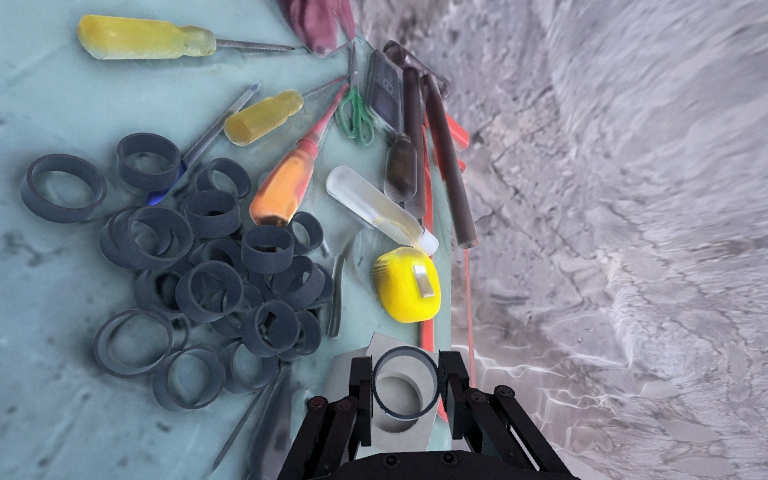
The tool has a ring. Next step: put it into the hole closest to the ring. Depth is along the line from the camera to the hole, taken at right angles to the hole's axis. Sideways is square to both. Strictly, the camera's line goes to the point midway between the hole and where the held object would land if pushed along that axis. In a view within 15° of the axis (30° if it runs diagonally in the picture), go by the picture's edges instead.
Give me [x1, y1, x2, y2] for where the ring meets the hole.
[320, 320, 480, 480]
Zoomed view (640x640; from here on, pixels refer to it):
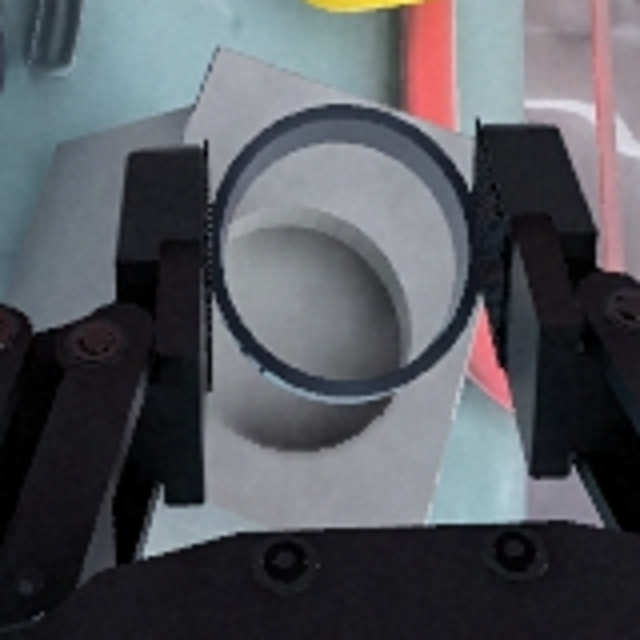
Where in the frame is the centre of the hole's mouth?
[294, 323]
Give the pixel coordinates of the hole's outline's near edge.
[252, 442]
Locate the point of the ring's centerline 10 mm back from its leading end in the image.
[343, 249]
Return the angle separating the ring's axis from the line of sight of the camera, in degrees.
7 deg
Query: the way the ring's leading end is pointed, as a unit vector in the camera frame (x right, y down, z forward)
[0.01, 0.45, 0.89]
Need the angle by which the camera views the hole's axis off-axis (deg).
16 deg
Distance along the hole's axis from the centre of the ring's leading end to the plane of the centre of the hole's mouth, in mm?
41.2 mm
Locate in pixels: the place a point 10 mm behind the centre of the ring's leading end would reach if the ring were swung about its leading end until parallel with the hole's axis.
[350, 233]
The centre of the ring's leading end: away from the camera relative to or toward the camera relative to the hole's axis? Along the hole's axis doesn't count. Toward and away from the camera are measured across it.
Toward
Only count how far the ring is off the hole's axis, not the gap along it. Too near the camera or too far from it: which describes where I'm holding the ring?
Too near the camera.
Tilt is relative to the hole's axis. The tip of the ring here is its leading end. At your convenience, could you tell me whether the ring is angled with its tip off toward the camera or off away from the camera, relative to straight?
Away
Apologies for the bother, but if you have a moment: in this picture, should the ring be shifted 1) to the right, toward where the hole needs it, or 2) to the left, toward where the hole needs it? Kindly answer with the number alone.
2
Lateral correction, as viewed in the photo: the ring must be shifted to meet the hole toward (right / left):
Left
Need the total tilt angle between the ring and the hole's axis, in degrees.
11 deg
